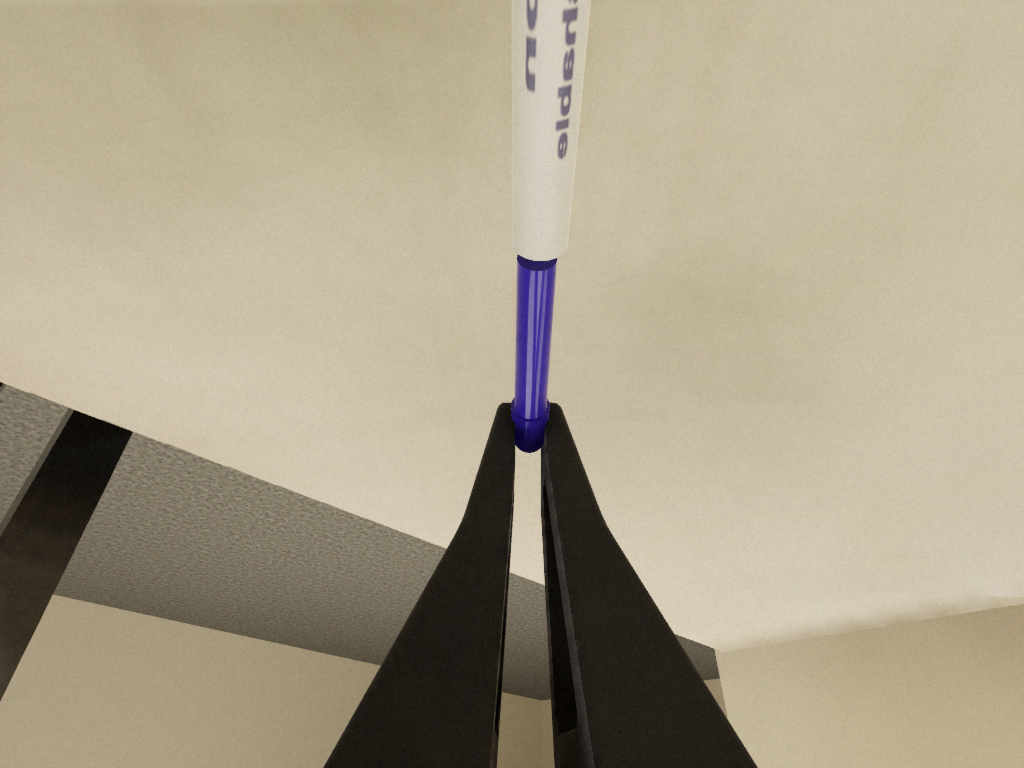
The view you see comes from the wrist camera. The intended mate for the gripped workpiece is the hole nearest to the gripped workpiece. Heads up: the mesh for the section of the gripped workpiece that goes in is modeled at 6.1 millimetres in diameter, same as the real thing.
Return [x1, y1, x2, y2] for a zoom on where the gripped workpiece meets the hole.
[430, 160, 670, 400]
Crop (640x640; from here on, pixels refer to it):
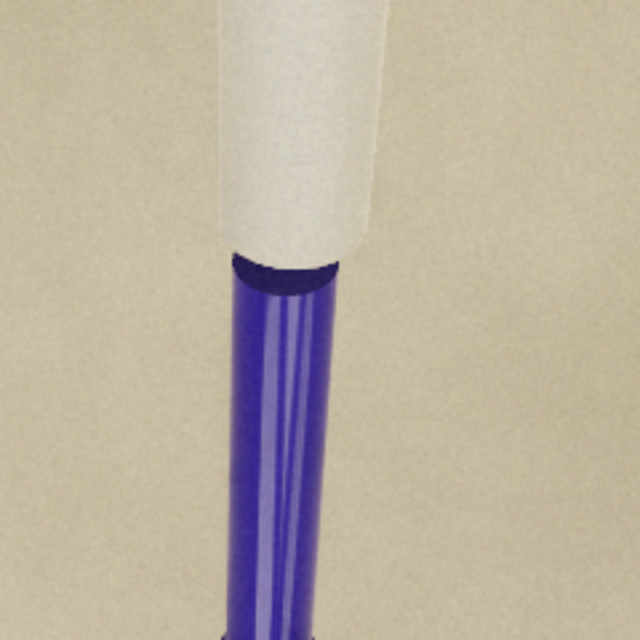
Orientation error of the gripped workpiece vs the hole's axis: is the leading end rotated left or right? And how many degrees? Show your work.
Leading end at [285, 261]
30 mm back along its center line: [270, 601]
If it were straight, that would be at [271, 592]
The difference has a component of 0.8 px left
At about 14.03 px/mm, that's 0.8 / 14.03 = 0.1 mm
Its back end leans asin(0.1 / 30) = 0° that way
Answer: 0°
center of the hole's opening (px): [293, 220]
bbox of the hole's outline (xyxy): [231, 182, 355, 261]
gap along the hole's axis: 2.3 mm
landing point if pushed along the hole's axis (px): [286, 228]
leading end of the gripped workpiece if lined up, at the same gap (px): [291, 253]
